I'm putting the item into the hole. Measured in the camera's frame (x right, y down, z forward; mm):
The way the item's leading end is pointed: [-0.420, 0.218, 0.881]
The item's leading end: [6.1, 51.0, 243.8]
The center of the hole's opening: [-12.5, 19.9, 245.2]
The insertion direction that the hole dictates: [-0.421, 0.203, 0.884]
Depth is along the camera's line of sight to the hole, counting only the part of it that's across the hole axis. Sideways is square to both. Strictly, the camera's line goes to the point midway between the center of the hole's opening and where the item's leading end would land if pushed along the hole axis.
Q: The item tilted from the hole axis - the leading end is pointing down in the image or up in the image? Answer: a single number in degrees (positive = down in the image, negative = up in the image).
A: 1
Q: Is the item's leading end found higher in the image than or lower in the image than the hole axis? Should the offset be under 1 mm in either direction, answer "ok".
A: Lower
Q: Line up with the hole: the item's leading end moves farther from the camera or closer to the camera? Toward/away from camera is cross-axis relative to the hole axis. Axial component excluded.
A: Closer
